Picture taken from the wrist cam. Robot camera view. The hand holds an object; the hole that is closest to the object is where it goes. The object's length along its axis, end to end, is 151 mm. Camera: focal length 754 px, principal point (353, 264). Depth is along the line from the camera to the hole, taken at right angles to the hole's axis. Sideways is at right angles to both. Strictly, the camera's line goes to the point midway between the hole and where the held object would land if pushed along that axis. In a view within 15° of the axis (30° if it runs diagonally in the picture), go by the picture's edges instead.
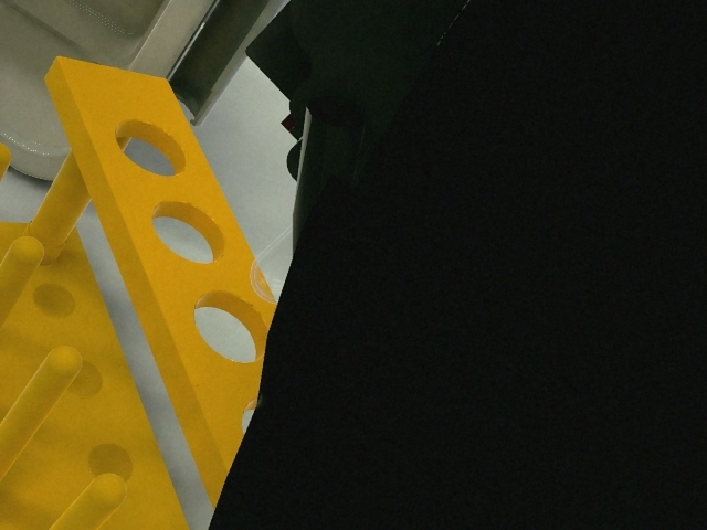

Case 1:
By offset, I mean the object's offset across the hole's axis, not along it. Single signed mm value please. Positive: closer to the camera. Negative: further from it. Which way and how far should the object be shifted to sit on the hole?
5

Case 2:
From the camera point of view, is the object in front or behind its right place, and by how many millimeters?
Behind, 5 mm

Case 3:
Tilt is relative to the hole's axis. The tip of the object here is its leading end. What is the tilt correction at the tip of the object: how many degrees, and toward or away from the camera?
16° away from the camera

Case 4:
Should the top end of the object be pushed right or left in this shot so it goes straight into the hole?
Left.
